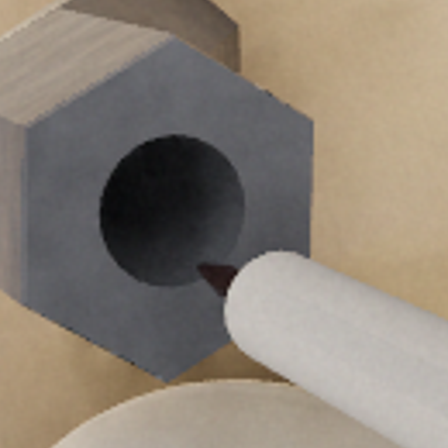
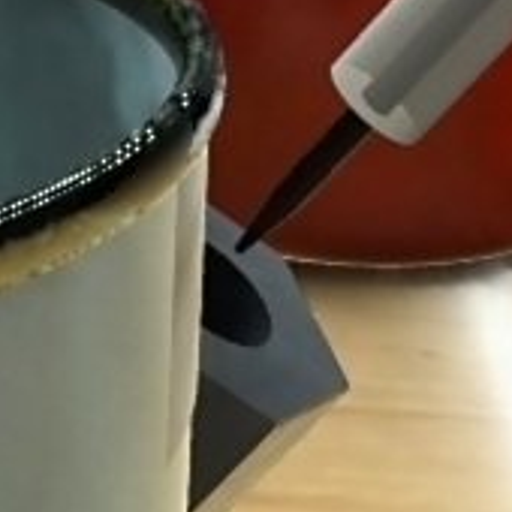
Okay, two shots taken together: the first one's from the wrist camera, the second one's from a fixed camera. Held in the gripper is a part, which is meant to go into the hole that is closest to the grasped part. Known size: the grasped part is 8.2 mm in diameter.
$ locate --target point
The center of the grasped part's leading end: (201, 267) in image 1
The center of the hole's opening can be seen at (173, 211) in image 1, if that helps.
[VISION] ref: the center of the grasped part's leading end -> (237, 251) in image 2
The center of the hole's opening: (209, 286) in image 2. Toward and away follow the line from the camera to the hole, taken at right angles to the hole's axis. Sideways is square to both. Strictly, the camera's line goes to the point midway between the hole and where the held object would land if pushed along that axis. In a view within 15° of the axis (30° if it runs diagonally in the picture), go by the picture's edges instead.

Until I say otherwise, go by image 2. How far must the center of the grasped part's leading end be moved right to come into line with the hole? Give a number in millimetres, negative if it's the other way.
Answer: 0
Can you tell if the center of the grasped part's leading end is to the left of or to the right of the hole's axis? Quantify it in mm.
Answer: 0 mm
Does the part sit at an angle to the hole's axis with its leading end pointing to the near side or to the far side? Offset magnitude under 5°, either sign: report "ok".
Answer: ok
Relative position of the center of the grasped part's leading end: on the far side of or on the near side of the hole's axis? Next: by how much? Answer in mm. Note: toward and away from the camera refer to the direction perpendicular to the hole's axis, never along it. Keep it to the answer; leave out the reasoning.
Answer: near side, 4 mm
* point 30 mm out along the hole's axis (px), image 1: (318, 279)
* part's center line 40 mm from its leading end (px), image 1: (426, 383)
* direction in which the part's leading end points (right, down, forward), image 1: [-0.37, -0.12, 0.92]
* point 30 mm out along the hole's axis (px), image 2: (463, 11)
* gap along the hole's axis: 6 mm
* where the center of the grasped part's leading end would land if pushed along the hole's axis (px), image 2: (192, 299)
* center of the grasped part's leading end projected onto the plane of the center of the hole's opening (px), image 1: (178, 255)
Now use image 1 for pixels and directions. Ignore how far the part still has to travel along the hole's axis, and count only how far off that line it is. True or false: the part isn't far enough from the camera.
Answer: False
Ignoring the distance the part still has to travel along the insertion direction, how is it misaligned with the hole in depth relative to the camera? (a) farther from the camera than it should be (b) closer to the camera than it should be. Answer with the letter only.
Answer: a
